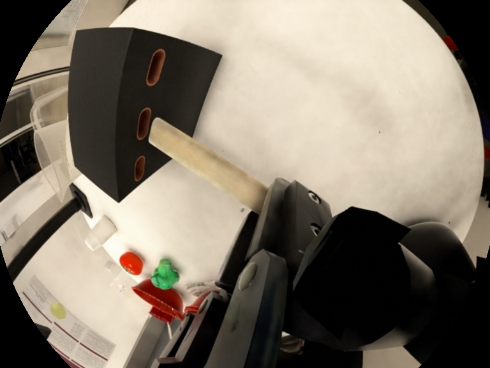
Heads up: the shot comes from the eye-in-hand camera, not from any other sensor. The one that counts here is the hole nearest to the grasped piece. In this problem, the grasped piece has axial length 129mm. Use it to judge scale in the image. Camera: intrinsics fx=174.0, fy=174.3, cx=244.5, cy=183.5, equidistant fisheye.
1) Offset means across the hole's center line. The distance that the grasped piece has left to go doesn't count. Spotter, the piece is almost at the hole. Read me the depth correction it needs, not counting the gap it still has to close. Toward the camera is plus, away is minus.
-4 mm

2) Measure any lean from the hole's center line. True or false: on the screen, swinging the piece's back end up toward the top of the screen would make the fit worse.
False

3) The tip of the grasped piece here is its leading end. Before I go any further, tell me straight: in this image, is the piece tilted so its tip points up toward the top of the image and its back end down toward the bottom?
Yes
